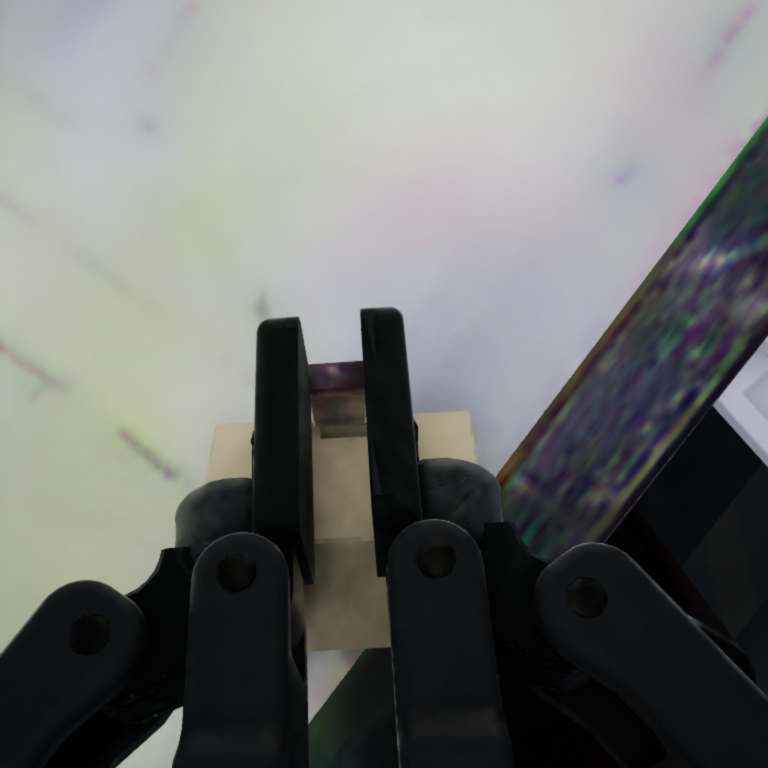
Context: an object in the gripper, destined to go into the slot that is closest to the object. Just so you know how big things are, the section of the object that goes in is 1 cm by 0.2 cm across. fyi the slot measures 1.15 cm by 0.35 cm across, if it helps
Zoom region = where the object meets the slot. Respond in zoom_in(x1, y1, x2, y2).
zoom_in(270, 280, 440, 450)
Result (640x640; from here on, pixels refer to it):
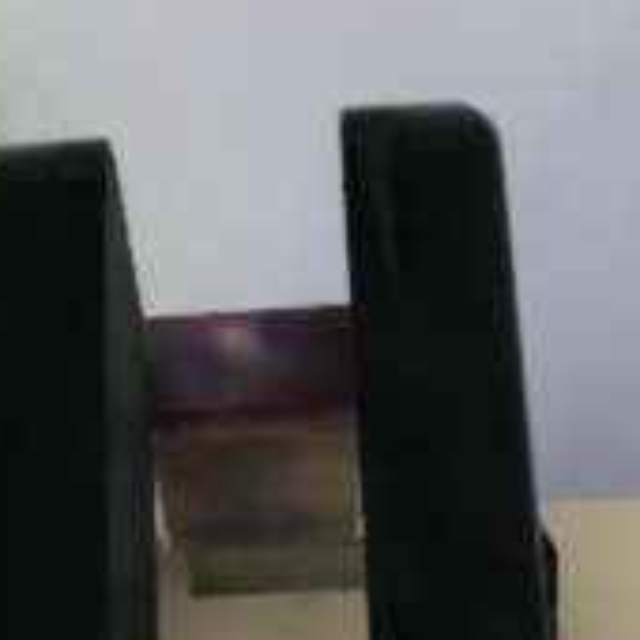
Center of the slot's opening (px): x=298, y=569
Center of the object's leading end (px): x=263, y=533
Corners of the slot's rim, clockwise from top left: x=187, y=552, x=410, y=541, x=412, y=586, x=185, y=598
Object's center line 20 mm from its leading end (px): x=248, y=347
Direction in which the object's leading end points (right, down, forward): [-0.01, 0.47, 0.88]
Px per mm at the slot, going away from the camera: 12.9
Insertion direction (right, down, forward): [0.04, 0.79, 0.61]
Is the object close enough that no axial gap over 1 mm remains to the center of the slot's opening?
Yes
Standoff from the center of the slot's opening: 0.8 mm
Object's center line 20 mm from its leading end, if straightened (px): x=232, y=213
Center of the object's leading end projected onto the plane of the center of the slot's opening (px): x=264, y=545
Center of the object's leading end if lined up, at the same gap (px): x=297, y=558
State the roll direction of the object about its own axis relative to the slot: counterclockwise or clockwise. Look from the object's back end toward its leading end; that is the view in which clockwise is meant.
Counterclockwise
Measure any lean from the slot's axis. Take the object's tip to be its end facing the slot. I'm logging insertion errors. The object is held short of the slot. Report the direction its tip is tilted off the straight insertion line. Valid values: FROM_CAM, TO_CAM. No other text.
FROM_CAM
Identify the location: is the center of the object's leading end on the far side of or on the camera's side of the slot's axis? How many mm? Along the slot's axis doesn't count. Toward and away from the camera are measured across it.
Far side, 2.2 mm
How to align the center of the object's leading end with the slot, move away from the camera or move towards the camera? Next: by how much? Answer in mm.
Towards, 2.2 mm
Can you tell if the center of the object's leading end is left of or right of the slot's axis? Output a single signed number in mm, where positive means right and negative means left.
-1.6
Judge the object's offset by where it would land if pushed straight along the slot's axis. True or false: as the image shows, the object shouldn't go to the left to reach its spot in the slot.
True
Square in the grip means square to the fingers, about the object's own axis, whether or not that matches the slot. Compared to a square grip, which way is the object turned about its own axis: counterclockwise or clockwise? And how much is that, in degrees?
Counterclockwise, 1 degree
